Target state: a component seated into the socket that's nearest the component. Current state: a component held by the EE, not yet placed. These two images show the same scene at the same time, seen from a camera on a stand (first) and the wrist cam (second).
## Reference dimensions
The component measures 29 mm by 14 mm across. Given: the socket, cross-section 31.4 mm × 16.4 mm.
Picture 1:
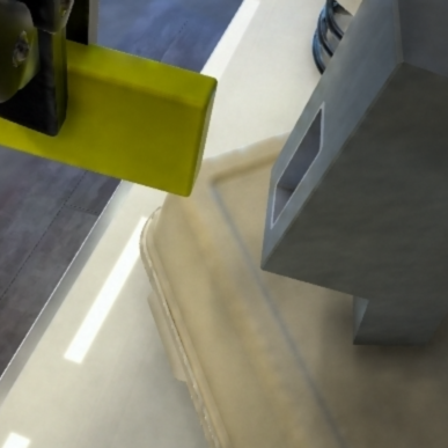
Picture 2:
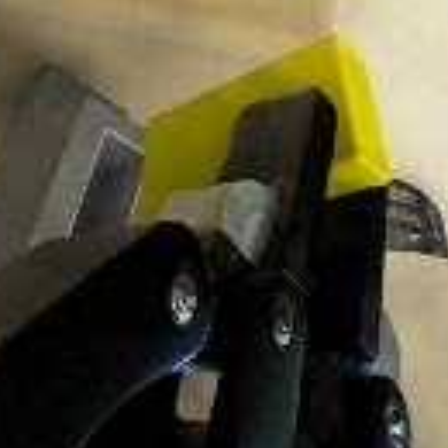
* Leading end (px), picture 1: (203, 141)
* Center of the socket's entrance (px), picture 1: (295, 169)
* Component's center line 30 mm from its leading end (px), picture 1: (92, 110)
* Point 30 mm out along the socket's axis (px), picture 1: (189, 137)
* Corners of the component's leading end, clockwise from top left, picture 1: (219, 76), (200, 169), (189, 200), (207, 106)
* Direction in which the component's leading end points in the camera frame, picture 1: [0.96, 0.27, -0.02]
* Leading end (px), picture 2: (159, 181)
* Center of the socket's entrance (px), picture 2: (110, 195)
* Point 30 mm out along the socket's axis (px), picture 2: (180, 173)
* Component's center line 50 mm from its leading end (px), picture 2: (329, 115)
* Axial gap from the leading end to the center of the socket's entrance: 26.5 mm
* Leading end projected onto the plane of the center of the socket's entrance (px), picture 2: (99, 201)
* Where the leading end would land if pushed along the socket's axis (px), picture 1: (299, 171)

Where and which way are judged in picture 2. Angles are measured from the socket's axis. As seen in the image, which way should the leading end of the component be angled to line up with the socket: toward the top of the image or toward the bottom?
top

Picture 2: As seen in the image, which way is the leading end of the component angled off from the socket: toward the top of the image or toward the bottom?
bottom

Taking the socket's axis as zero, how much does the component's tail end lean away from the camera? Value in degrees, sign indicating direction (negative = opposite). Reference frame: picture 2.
8

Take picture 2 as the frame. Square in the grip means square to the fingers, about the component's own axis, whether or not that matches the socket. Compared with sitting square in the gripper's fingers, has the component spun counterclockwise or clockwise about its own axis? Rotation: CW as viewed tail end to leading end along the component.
Counterclockwise

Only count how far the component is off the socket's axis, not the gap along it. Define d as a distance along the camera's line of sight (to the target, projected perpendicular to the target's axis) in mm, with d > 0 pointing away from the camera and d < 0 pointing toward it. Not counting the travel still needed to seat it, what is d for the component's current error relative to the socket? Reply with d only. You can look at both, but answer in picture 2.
-4.1

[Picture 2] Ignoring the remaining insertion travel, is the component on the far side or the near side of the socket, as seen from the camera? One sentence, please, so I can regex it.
It is on the near side.

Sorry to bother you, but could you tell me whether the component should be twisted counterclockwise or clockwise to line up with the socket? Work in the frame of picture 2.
Clockwise
